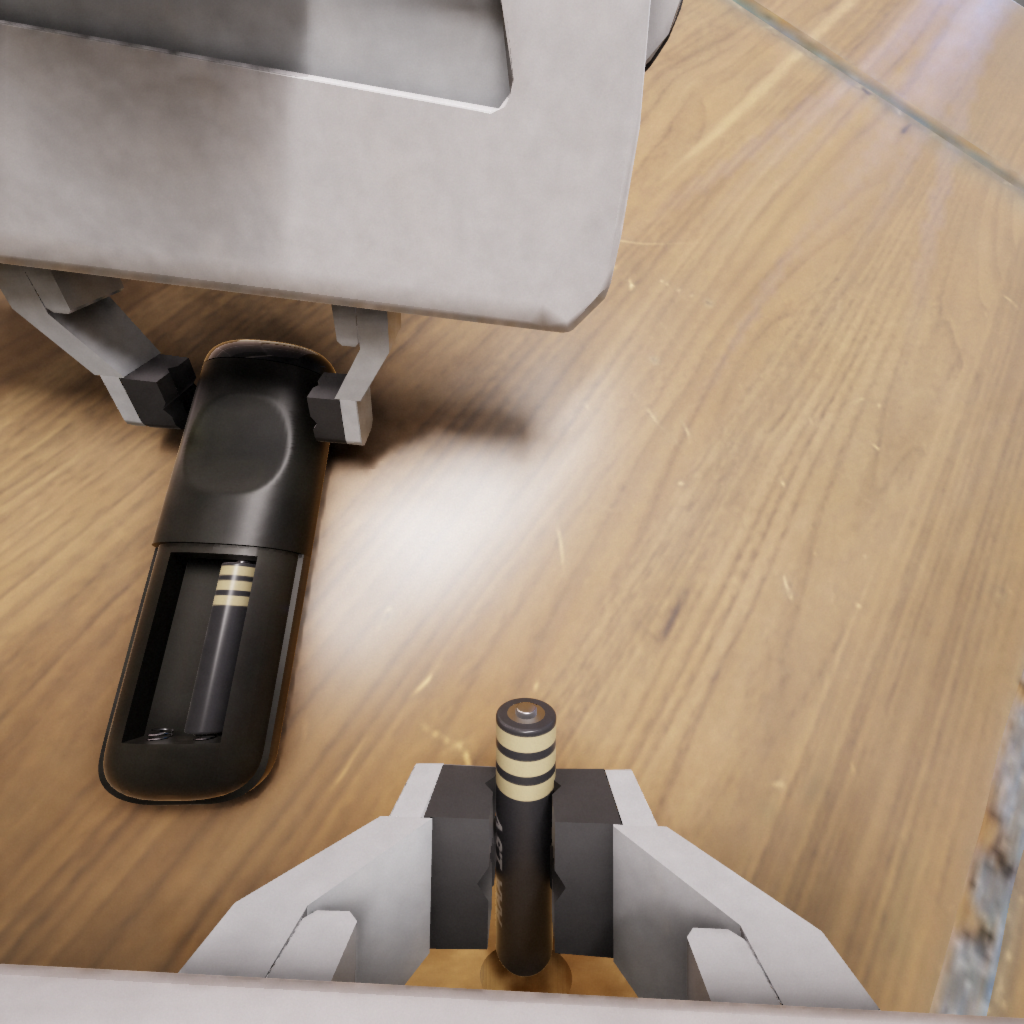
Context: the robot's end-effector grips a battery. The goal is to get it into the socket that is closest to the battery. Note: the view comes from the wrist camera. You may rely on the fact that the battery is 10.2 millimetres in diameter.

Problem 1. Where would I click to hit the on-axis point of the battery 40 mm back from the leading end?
(525, 732)

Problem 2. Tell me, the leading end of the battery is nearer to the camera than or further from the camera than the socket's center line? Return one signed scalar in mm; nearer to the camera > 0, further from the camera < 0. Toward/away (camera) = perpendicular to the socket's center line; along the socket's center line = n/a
0

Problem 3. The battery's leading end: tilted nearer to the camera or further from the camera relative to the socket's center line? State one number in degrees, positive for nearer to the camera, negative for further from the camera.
-22

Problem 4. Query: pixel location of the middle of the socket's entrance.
(525, 973)

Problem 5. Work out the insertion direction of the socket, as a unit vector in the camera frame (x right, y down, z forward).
[-0.02, 0.96, -0.29]

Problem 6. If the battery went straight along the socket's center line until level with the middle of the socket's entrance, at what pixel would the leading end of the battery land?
(523, 972)

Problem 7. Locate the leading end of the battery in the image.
(524, 944)

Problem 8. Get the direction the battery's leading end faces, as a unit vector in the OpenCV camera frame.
[0.00, 1.00, 0.10]

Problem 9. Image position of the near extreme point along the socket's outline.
(525, 1012)

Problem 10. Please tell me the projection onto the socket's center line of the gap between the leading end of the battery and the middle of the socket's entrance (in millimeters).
4 mm
